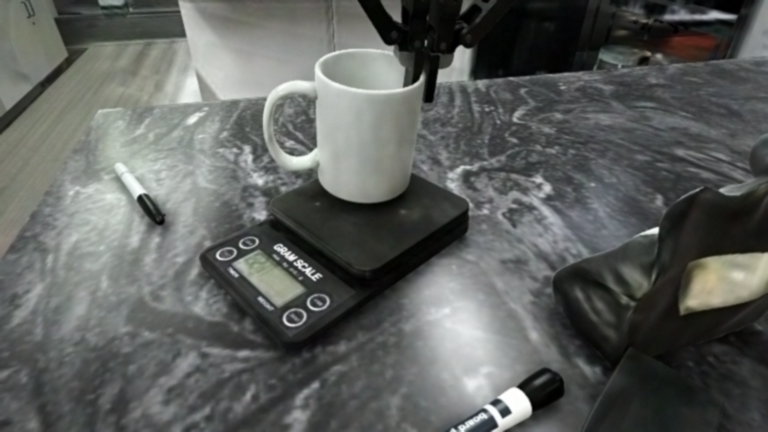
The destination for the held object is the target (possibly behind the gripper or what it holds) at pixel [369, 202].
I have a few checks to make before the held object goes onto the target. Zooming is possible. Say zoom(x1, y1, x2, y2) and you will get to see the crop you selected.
zoom(150, 0, 550, 400)
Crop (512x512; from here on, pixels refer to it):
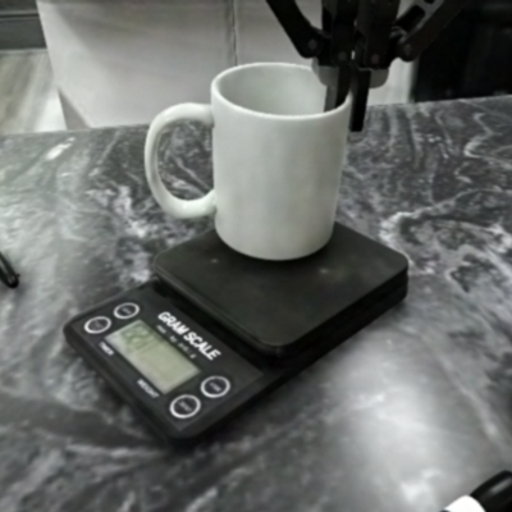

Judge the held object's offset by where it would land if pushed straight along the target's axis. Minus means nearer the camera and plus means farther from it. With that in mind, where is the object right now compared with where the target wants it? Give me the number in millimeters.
+24.5 mm

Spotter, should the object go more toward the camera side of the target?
Yes

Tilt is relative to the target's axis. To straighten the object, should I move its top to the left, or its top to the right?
Top to the left

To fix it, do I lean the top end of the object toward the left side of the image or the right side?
Left side

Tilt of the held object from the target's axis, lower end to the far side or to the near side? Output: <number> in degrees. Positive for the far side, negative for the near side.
5

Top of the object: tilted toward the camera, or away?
Toward
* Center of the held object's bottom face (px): [274, 225]
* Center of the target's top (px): [281, 259]
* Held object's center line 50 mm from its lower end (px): [278, 159]
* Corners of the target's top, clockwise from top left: [143, 258], [284, 195], [419, 259], [276, 353]
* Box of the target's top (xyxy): [143, 195, 419, 353]
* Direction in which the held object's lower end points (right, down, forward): [-0.08, 0.77, 0.64]
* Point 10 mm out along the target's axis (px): [281, 246]
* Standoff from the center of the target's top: 11.2 mm
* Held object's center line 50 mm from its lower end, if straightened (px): [272, 156]
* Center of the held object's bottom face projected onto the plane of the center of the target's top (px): [274, 239]
